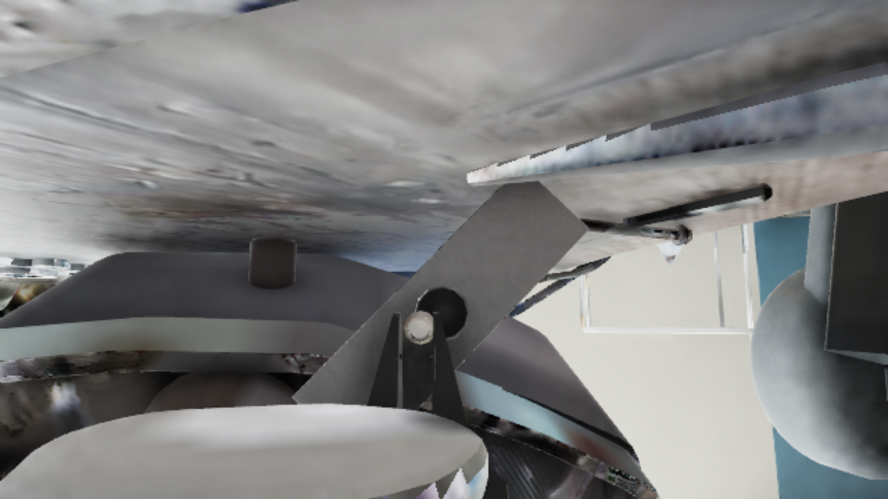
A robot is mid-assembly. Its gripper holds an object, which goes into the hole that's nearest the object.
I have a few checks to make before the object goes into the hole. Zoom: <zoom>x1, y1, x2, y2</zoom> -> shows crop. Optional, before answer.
<zoom>360, 240, 540, 420</zoom>
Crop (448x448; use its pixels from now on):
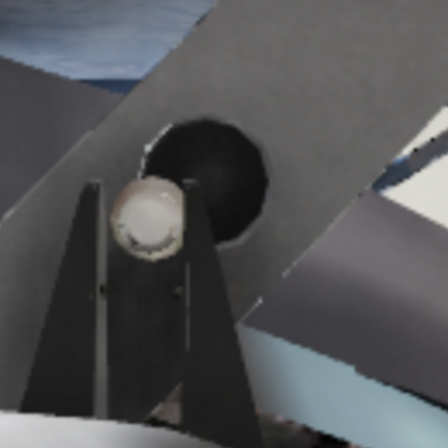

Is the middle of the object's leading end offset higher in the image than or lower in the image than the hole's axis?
lower

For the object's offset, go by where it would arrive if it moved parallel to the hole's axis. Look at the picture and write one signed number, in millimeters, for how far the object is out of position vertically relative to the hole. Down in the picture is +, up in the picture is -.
+3.1 mm

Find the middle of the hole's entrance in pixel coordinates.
(206, 182)

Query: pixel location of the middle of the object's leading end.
(152, 217)

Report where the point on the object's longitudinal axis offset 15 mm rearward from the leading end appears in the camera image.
(149, 222)

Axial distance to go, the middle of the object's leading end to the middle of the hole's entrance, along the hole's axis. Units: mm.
Unclear when looking along the axis: about 0 to 10 mm. A side view would help.

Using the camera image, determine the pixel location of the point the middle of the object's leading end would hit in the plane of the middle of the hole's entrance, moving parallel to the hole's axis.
(153, 216)

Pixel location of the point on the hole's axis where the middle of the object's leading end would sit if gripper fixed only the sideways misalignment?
(207, 183)
